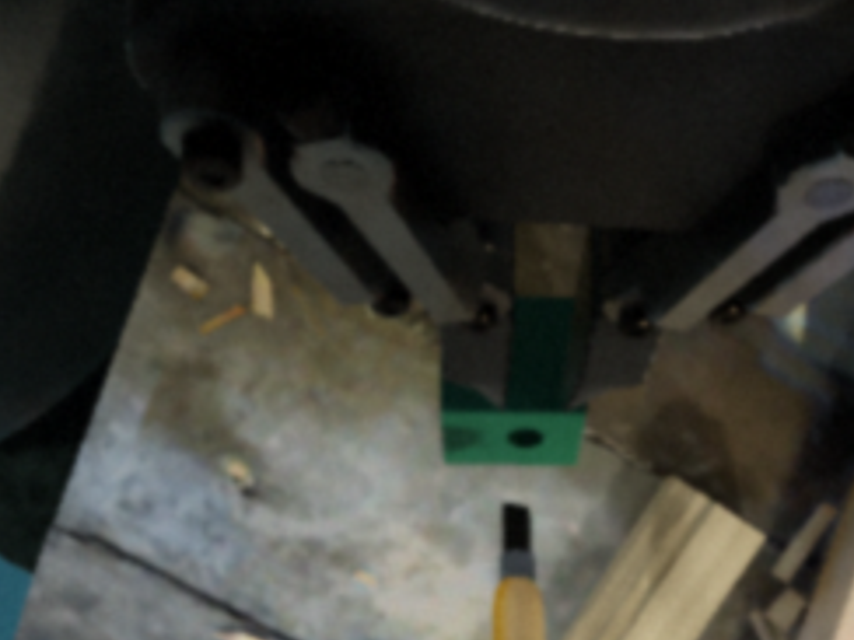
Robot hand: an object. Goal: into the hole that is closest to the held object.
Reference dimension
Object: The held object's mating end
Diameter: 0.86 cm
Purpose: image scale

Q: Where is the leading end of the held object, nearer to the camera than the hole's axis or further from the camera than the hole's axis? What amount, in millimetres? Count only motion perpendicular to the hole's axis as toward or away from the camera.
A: 2 mm nearer
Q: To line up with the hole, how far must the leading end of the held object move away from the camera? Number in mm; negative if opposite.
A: 2
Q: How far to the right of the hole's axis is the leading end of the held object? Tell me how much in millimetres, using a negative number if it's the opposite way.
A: -3
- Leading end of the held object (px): (515, 503)
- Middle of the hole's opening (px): (525, 438)
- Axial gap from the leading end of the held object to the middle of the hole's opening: 18 mm
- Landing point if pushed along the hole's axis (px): (514, 433)
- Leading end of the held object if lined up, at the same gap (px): (526, 507)
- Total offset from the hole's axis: 3 mm
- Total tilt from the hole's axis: 0°
